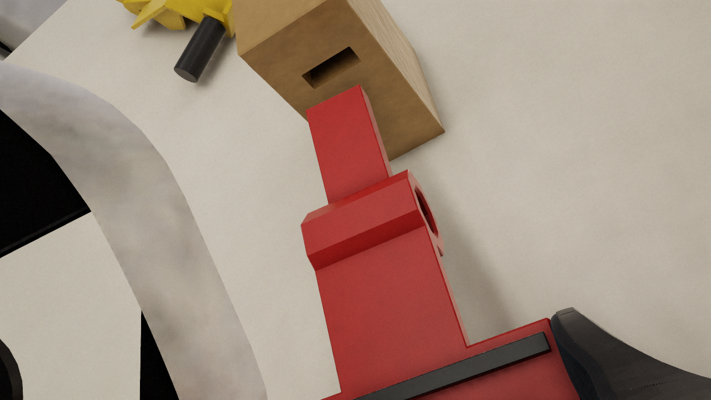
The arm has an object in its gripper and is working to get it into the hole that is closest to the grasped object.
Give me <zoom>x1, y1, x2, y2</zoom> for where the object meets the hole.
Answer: <zoom>180, 0, 500, 320</zoom>
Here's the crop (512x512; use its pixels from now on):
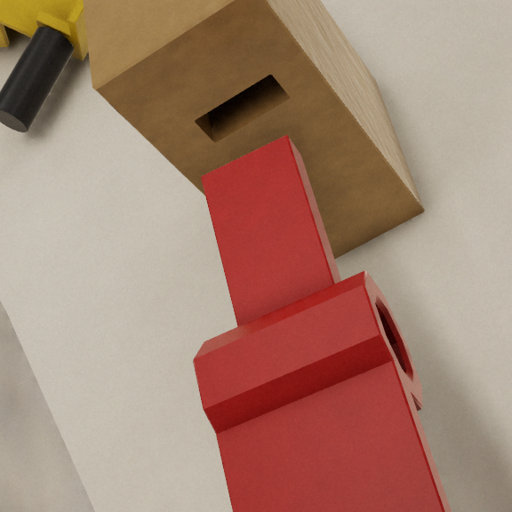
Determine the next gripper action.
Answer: Swing the object's rear end 5 degrees closer to the camera, pivoting on its leading end. Twist it 6 degrees counterclockwise, as seen from its rear end. Shift the object 0.09 cm right and 0.69 cm farther from the camera. Then slide it straight in.
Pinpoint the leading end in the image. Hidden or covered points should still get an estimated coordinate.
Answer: [250, 165]
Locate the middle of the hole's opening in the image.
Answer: [242, 109]
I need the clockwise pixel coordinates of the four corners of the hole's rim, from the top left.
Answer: [193, 121], [271, 73], [290, 97], [215, 143]
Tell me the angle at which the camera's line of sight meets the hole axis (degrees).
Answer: 41 degrees
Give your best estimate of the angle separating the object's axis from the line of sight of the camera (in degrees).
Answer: 49 degrees
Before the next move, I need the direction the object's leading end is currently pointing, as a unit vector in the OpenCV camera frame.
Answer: [-0.23, -0.82, 0.53]
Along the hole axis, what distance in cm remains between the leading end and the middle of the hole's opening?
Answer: 2.35 cm
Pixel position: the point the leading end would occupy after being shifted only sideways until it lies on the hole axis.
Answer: [261, 189]
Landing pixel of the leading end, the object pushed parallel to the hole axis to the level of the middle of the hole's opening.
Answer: [231, 84]
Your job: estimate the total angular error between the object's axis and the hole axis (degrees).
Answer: 6 degrees
